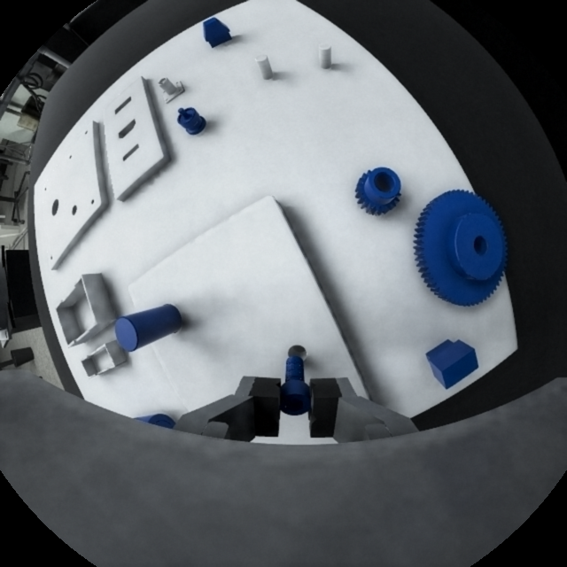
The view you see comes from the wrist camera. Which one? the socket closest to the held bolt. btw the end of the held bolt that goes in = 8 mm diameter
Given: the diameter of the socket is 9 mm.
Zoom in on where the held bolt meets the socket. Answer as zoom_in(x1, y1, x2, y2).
zoom_in(260, 310, 360, 410)
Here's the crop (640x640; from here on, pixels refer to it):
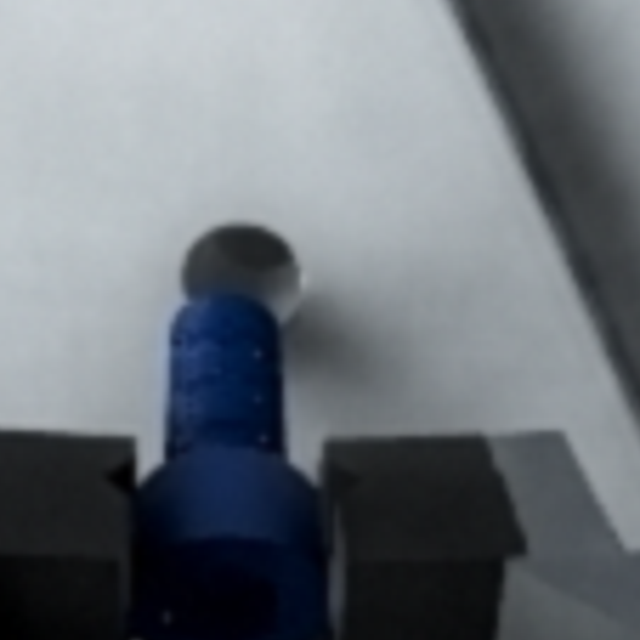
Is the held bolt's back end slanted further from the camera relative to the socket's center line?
Yes
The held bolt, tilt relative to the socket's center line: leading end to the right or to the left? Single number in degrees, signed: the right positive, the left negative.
-10
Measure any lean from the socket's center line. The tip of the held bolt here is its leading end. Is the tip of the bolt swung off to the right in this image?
No.
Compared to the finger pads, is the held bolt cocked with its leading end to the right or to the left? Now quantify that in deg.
0 degrees
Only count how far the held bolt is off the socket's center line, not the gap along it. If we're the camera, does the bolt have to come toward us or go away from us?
toward us
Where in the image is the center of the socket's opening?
[242, 280]
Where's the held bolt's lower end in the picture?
[225, 332]
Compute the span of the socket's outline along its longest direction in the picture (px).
118 px
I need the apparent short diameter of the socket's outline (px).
108 px
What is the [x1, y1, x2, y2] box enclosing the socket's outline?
[183, 225, 301, 334]
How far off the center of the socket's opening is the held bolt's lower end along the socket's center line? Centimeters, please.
0.5 cm
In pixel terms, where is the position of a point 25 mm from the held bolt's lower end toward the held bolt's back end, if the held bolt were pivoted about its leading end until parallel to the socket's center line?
[174, 498]
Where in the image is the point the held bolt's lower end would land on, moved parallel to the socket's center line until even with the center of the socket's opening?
[232, 308]
